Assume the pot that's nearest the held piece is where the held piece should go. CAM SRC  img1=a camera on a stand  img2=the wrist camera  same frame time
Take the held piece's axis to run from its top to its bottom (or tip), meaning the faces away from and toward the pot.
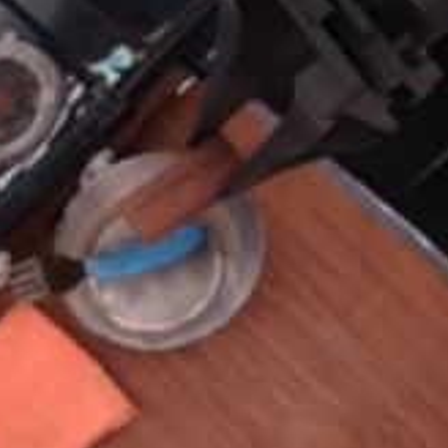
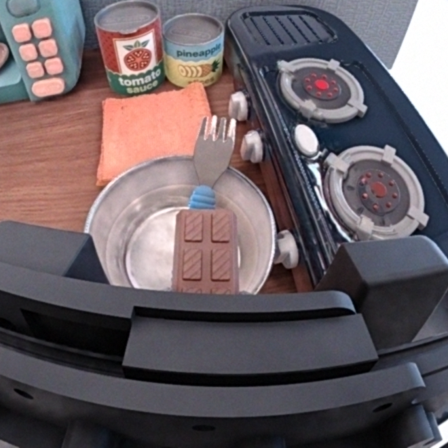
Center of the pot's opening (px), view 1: (153, 250)
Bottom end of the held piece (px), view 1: (181, 191)
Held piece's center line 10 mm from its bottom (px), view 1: (182, 185)
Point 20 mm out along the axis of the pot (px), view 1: (154, 240)
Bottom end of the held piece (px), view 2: (205, 270)
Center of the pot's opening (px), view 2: (178, 232)
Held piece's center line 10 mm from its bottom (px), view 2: (206, 265)
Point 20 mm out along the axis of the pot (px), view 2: (175, 217)
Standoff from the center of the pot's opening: 13 mm
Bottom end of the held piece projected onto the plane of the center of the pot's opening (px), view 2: (205, 277)
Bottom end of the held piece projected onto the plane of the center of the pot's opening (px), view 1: (180, 199)
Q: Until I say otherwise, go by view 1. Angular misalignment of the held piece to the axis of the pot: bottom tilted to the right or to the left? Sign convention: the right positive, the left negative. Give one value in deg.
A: 1
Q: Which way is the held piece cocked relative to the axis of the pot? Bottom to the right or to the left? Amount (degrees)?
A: 1 degree right
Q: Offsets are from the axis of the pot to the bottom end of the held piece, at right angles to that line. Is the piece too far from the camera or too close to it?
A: Too far from the camera, by 30 mm.
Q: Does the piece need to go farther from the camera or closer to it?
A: Closer to the camera, by 30 mm.
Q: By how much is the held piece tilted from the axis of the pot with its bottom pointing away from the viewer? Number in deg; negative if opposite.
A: -1
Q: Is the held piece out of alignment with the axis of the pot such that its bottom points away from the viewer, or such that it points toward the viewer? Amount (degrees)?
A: 1 degree toward
